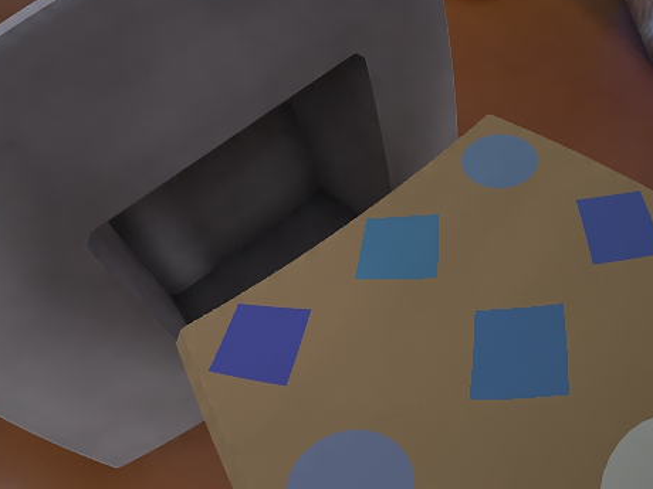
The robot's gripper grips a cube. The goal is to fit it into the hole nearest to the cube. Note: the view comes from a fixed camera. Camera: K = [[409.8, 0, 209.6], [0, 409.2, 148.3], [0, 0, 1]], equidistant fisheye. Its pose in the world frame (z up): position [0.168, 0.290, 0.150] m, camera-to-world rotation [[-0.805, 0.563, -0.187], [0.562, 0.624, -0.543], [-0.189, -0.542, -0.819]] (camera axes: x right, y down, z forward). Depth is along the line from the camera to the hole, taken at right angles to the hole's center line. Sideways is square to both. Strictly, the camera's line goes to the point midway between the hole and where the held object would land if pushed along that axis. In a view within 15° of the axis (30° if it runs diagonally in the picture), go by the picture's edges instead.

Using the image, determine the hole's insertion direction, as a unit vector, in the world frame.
[-0.01, -0.91, -0.40]
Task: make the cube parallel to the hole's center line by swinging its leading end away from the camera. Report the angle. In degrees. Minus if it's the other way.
-6
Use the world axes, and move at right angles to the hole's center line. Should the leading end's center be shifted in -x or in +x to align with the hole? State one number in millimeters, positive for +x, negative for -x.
3.7
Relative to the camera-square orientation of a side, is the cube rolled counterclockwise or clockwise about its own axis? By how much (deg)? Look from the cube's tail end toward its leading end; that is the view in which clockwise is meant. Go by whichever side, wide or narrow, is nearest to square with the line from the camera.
Clockwise, 14 deg
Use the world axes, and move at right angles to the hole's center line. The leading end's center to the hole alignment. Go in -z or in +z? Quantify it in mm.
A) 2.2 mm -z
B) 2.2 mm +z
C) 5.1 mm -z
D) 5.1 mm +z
D
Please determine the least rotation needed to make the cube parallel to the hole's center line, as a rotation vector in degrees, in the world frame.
[-4, -2, 5]
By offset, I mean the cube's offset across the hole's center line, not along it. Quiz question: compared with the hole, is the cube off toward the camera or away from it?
Away from it
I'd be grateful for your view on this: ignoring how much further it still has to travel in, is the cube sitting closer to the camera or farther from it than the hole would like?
farther
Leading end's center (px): (382, 317)
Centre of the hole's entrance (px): (287, 246)
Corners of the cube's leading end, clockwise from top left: (166, 326), (486, 105), (482, 302), (291, 443)
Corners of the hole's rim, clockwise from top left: (79, 239), (362, 48), (398, 243), (222, 382)
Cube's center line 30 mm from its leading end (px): (501, 446)
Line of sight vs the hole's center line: 51 deg
